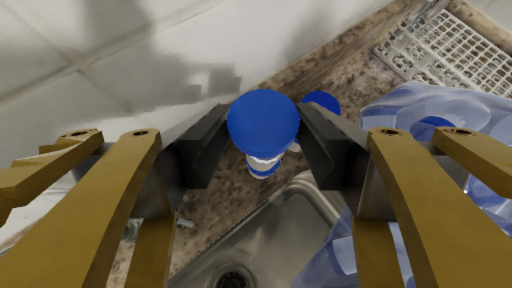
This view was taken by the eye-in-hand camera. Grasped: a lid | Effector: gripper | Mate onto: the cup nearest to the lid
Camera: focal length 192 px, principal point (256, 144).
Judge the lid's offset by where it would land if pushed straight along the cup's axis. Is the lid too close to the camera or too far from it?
Too close
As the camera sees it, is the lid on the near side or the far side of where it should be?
the near side
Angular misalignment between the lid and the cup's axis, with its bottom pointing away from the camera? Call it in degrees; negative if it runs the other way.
-4
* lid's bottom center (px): (262, 125)
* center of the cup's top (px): (265, 143)
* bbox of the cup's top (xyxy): [246, 126, 283, 162]
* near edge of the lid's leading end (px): (254, 157)
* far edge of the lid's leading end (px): (270, 98)
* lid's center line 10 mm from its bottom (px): (262, 118)
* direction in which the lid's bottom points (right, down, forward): [0.03, 0.40, 0.92]
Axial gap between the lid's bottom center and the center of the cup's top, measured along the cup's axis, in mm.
Hard to tell at this size: roughly 67 to 88 mm. A closer look would settle it.
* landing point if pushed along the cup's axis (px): (257, 154)
